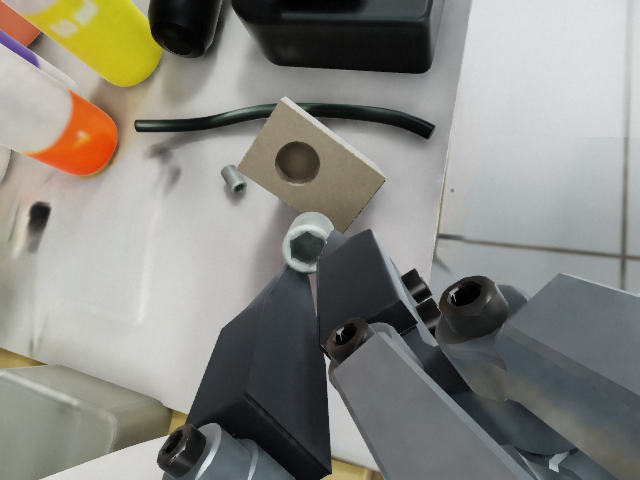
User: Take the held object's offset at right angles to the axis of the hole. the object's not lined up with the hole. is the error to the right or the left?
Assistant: to the right
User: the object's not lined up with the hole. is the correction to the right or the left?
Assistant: to the left
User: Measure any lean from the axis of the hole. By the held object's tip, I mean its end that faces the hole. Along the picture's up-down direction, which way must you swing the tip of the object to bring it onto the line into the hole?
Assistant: Upward
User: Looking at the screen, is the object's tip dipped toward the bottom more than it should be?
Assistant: Yes
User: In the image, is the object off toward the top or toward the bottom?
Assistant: Bottom
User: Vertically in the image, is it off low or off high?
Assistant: Low
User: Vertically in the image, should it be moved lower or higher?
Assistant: Higher
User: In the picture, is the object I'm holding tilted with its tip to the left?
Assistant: No
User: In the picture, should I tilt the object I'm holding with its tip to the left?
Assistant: Yes
